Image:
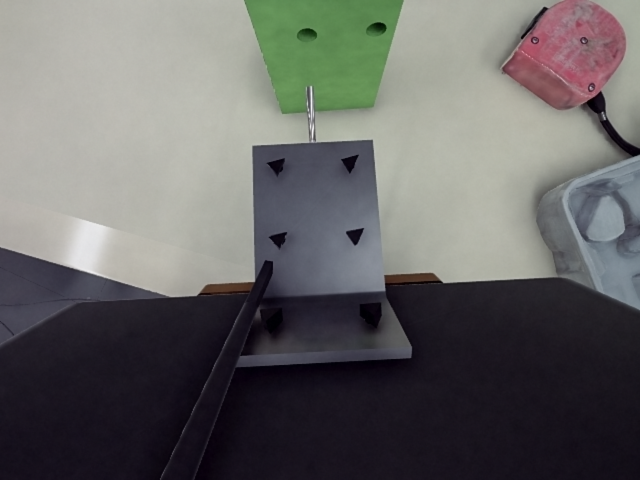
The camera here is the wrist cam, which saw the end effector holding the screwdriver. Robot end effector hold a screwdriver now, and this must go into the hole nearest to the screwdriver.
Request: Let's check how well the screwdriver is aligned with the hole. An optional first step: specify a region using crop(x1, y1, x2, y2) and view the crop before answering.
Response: crop(230, 10, 390, 170)
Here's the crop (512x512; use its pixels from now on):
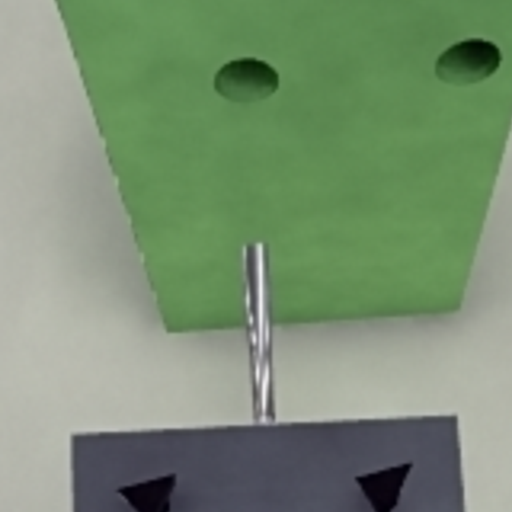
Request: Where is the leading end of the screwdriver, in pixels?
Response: (254, 244)
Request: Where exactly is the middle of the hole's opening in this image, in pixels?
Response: (246, 82)
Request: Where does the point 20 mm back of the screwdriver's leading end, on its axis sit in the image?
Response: (263, 401)
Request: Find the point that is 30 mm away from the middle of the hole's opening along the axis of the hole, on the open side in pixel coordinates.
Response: (258, 293)
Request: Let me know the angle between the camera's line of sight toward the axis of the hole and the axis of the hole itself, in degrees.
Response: 51.3°
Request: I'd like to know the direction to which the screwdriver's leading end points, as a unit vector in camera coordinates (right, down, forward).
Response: [-0.05, -0.96, -0.28]
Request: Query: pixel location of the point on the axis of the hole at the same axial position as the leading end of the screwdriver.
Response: (255, 245)
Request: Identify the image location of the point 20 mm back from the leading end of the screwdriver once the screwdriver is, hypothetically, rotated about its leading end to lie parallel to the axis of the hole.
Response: (263, 388)
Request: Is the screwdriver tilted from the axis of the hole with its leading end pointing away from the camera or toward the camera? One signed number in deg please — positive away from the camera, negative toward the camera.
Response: -20.3
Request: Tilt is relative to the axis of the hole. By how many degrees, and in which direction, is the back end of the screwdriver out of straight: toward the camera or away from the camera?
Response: 20.3°, away from the camera
